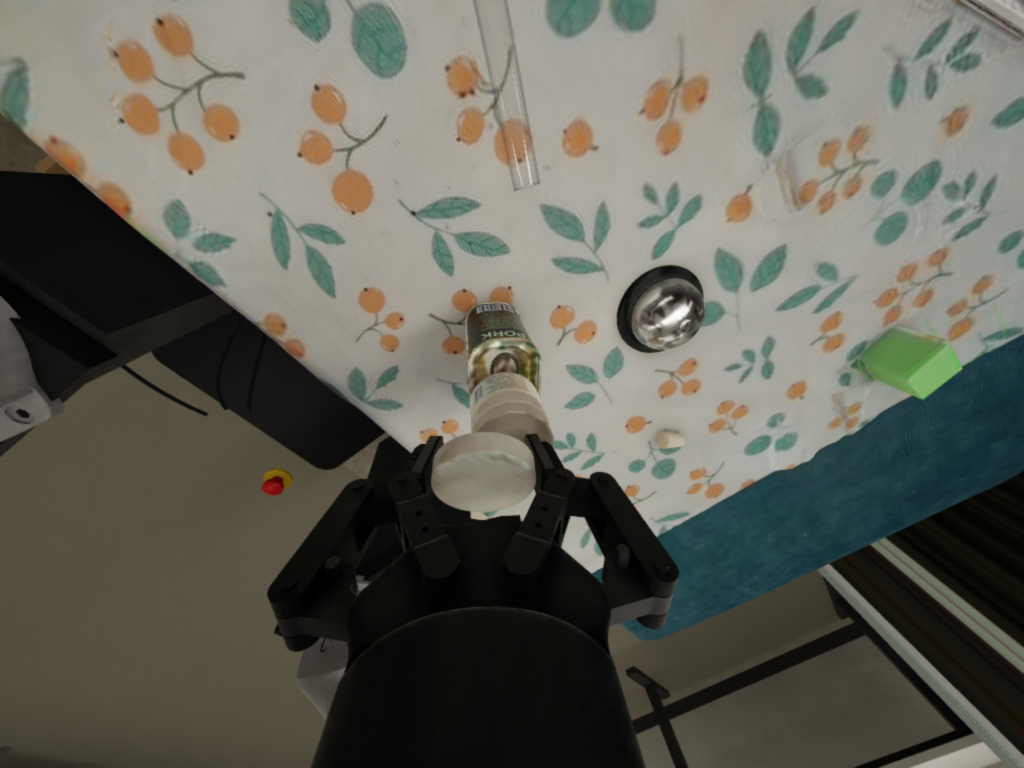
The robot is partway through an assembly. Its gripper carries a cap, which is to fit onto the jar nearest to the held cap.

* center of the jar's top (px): (513, 444)
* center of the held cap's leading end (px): (484, 465)
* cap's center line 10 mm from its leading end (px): (484, 480)
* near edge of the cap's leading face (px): (476, 432)
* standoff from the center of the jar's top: 14.9 mm
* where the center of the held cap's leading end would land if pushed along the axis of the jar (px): (482, 447)
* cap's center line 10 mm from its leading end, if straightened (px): (485, 478)
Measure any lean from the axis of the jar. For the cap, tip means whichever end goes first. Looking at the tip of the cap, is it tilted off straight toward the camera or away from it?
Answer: Toward
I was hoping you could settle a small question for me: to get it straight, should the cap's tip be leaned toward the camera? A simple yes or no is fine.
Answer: No
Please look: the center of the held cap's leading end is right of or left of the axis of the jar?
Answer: left
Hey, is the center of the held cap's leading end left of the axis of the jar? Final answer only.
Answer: yes
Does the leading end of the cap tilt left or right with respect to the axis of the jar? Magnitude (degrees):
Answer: right, 5 deg
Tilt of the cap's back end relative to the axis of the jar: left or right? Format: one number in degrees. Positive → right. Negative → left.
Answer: -5
